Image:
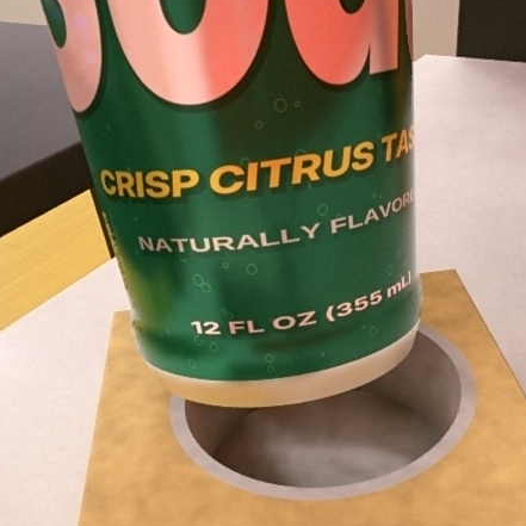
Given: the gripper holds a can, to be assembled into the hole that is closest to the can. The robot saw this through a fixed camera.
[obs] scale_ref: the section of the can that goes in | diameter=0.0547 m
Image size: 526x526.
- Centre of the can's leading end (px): [284, 345]
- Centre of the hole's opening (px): [322, 386]
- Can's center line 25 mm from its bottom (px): [264, 216]
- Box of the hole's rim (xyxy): [184, 311, 461, 487]
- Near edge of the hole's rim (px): [335, 486]
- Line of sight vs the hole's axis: 52°
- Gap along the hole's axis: 8.4 mm
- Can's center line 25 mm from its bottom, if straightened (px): [269, 225]
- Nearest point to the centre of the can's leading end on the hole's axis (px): [319, 352]
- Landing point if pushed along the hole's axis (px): [288, 379]
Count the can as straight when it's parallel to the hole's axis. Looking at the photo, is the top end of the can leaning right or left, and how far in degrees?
Left, 2°
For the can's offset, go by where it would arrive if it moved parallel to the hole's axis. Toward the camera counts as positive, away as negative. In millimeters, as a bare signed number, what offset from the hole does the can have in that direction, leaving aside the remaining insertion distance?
-3.5
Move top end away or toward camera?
toward
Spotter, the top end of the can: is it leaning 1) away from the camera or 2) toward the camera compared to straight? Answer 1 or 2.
1
